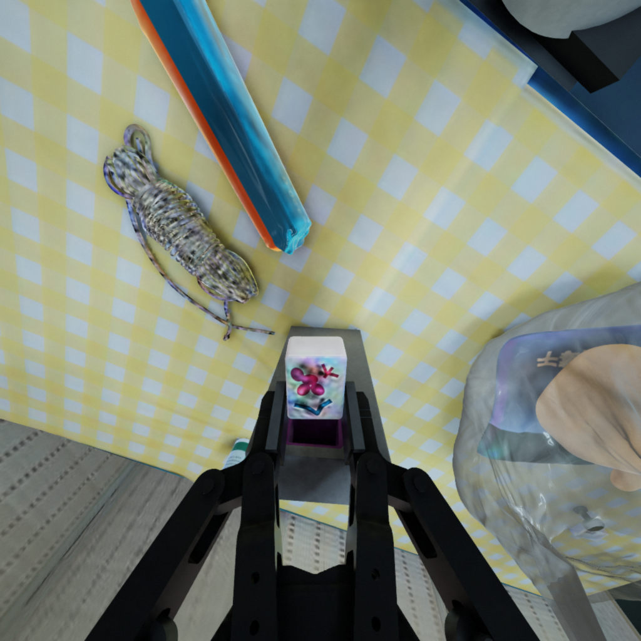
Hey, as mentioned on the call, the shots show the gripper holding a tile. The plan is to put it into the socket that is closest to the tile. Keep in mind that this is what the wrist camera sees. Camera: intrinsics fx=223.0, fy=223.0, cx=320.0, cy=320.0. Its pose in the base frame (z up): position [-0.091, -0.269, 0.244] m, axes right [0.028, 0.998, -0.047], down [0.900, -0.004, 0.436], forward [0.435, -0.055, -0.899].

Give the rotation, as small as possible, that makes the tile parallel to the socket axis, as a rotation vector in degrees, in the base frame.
[0, 0, 0]

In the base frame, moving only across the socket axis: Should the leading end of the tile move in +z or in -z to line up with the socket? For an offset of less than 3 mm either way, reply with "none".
-z

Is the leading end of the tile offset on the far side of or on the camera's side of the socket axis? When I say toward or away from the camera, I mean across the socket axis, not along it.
camera's side

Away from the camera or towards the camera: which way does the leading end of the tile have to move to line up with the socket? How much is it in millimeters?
3.6 mm away

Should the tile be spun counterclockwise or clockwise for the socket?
Clockwise

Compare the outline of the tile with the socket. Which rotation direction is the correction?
Clockwise

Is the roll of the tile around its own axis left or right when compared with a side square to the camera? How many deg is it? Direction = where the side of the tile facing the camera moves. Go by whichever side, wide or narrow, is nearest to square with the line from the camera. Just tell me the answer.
2° right

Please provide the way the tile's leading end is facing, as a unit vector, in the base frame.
[1.00, -0.07, 0.01]

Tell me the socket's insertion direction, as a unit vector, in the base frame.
[1.00, -0.07, 0.00]

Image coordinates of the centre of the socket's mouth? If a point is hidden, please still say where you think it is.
(314, 428)

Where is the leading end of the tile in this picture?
(314, 406)

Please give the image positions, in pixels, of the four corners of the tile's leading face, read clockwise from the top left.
(290, 393), (338, 394), (342, 420), (287, 420)

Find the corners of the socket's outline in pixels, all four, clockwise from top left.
(293, 414), (338, 417), (338, 446), (287, 442)

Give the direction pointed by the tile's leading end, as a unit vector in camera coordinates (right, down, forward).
[-0.04, 0.90, 0.43]

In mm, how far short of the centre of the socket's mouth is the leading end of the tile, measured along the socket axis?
24.3 mm

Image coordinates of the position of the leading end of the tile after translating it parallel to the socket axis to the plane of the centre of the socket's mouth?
(313, 433)
